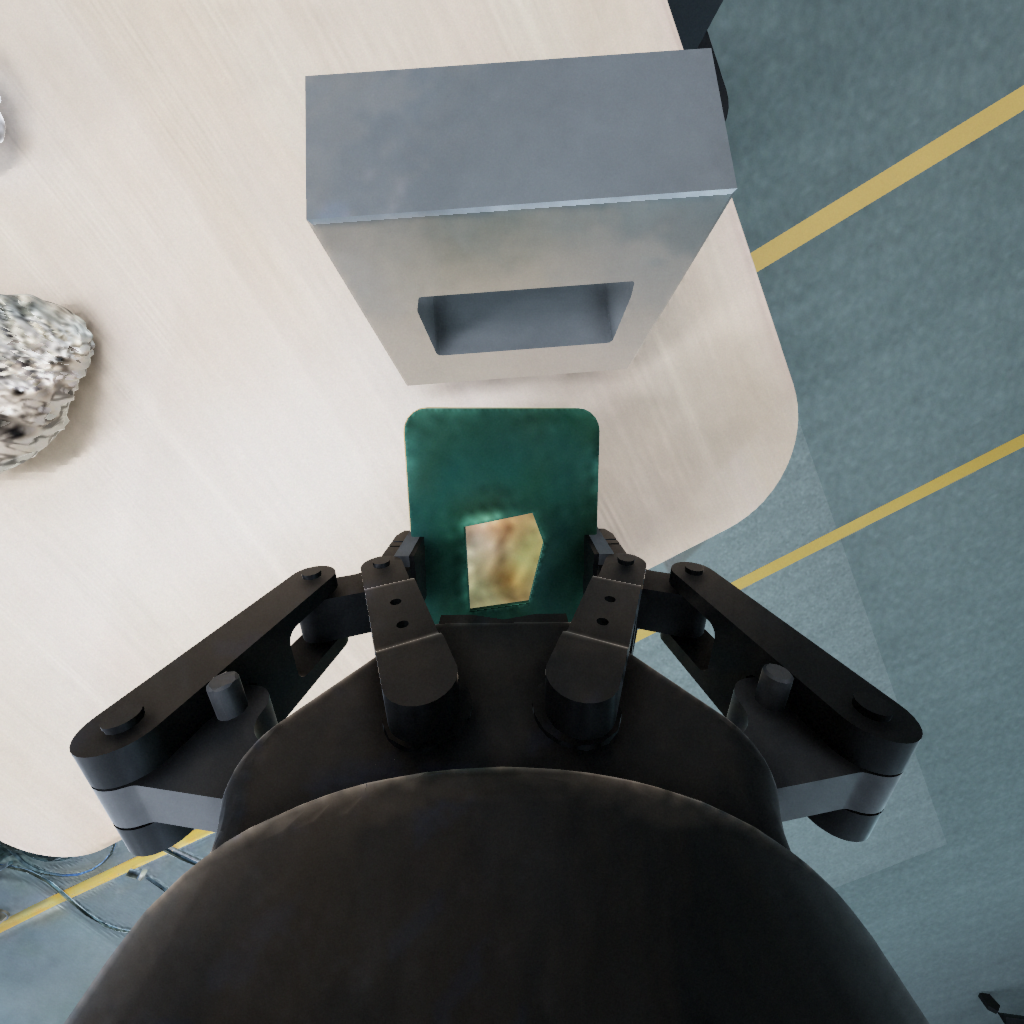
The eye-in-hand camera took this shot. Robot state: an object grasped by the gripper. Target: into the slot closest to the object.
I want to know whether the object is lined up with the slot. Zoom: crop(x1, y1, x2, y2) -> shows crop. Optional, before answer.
crop(190, 200, 720, 730)
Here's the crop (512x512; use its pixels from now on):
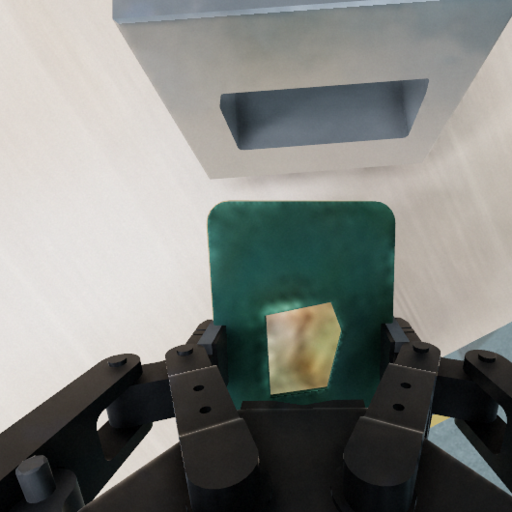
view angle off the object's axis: 83 degrees
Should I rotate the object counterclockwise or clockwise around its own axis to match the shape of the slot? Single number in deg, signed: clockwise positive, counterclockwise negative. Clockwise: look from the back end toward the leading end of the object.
0
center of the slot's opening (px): (323,118)
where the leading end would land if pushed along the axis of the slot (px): (294,129)
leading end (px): (300,202)
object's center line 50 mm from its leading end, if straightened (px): (310,326)
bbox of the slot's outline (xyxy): [215, 77, 434, 150]
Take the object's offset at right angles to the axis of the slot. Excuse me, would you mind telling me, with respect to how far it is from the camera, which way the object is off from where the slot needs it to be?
Too far from the camera
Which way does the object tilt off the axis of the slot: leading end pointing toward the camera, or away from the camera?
toward
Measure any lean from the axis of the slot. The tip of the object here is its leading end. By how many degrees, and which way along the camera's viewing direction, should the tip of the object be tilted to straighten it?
16° away from the camera
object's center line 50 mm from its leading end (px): (302,324)
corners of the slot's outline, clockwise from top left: (215,94), (434,77), (406,137), (236,150)
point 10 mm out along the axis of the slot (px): (325,142)
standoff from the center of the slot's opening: 31.6 mm
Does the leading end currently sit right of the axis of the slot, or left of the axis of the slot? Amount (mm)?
left, 11.8 mm
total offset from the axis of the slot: 12.9 mm
